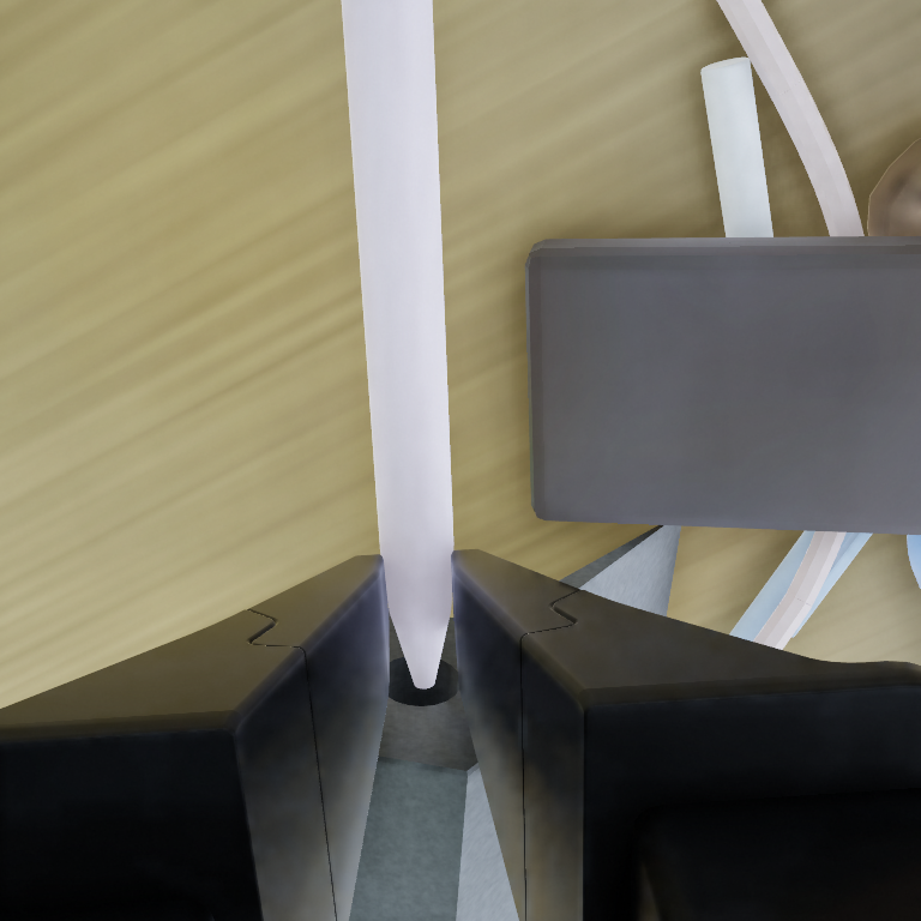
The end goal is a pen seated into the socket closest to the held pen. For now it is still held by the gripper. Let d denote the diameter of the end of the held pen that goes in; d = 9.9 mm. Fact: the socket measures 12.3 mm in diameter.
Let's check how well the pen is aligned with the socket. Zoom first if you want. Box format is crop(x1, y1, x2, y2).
crop(220, 480, 590, 850)
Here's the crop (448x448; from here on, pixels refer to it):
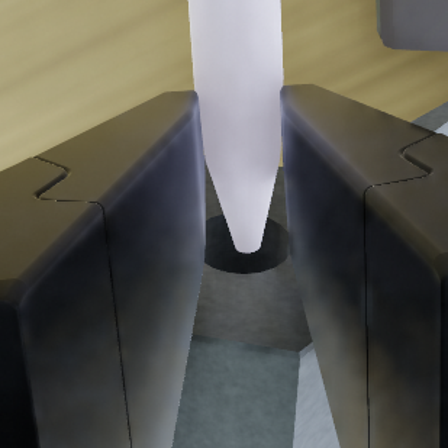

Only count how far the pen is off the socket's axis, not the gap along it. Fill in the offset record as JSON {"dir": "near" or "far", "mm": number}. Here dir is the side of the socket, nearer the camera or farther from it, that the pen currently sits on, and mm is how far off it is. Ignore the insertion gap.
{"dir": "near", "mm": 3.7}

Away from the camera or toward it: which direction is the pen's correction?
Away from the camera.

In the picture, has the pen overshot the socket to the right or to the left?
It has overshot to the right.

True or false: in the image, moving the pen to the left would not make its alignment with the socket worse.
True

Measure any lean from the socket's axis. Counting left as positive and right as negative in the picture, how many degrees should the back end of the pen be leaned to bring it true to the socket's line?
-5°

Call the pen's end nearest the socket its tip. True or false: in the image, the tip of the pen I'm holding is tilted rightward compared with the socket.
True
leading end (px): [247, 245]
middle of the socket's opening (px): [241, 242]
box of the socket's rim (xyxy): [191, 212, 292, 273]
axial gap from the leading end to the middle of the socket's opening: 2.2 mm
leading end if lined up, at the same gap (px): [242, 226]
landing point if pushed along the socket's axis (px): [246, 260]
